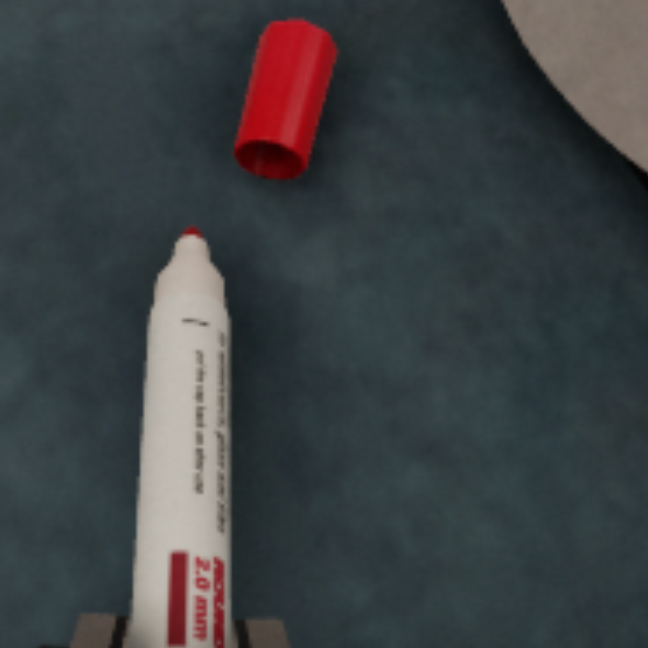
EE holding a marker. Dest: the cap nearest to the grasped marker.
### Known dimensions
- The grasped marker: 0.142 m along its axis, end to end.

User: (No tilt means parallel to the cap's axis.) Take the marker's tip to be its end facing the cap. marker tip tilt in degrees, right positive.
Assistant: -9
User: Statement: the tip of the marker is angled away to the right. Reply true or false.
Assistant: false
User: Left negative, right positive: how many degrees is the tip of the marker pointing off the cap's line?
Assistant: -9°
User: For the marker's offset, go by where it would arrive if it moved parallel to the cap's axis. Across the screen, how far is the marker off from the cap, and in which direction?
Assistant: 11.6 mm to the left
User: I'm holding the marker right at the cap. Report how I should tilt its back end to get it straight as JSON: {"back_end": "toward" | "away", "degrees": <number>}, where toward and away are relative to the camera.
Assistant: {"back_end": "away", "degrees": 23}
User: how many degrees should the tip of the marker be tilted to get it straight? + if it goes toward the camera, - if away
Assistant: +23°
